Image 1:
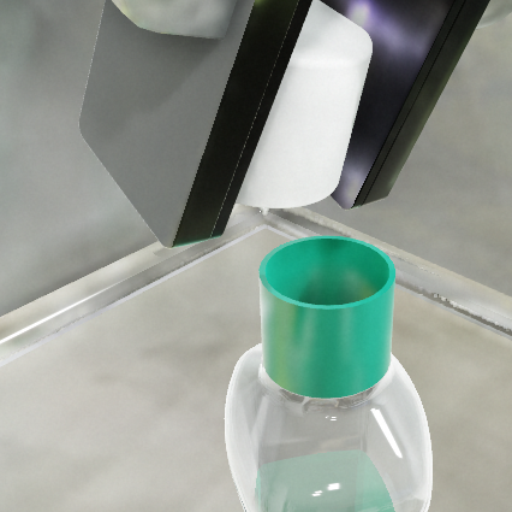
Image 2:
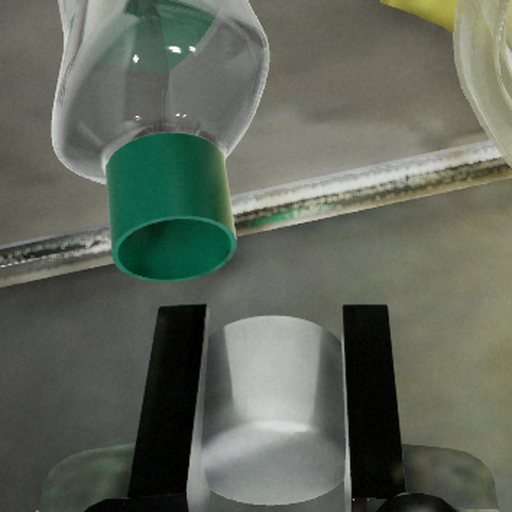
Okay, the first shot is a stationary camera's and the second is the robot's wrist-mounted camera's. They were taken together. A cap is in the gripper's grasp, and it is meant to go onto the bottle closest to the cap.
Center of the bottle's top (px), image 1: (327, 269)
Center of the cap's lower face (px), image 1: (250, 158)
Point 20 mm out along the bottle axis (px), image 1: (328, 145)
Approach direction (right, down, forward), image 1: [-0.07, 0.84, 0.54]
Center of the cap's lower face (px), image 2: (271, 360)
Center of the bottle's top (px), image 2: (175, 250)
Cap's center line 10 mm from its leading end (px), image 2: (272, 416)
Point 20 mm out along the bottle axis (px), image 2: (187, 361)
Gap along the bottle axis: 22 mm
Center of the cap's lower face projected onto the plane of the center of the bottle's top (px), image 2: (253, 241)
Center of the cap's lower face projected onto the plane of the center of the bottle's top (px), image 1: (256, 300)
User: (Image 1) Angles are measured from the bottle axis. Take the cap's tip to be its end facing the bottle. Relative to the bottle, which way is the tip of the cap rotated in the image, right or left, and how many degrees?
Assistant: Left, 12 degrees
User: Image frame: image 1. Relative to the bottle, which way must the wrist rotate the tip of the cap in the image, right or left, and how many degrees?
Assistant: Right, 12 degrees
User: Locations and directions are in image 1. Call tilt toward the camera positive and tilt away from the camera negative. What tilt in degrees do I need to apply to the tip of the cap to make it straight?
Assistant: +4°
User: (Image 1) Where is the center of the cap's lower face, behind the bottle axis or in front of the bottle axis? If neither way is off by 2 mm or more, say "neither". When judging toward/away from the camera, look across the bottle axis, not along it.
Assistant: In front
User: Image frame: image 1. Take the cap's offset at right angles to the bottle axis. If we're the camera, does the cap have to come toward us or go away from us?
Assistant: away from us
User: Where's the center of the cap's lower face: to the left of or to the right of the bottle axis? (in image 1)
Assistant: Left
